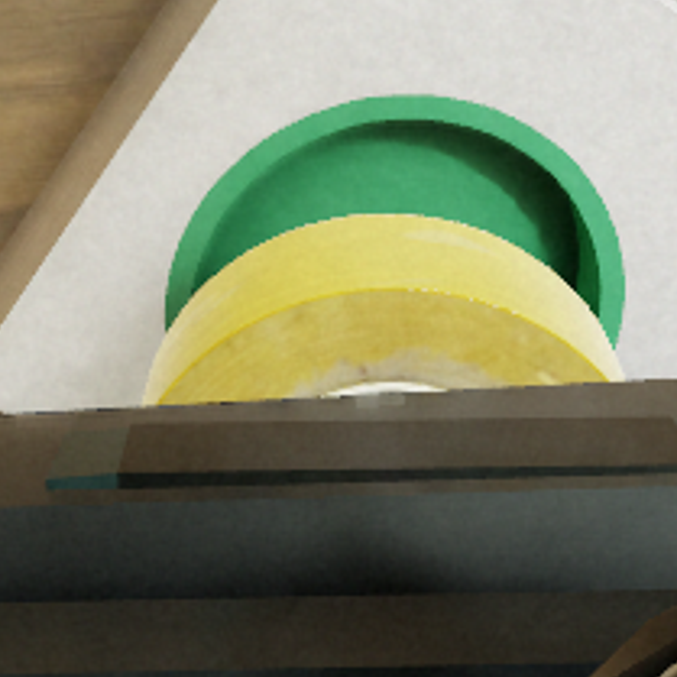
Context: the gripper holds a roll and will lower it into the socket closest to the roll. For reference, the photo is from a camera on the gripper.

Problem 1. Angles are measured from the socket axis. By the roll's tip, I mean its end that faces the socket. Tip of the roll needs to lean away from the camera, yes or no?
No

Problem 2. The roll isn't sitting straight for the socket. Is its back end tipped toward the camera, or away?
Toward

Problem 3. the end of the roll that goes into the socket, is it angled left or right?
right

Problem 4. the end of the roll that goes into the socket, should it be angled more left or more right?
left

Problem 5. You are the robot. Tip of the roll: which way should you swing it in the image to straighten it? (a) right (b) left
b

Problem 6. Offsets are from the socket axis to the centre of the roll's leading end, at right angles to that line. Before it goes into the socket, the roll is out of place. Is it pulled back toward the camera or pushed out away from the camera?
Pulled back

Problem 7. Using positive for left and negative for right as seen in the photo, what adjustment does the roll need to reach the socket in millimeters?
-5.8 mm

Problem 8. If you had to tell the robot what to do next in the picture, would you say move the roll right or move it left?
I'd say move it right.
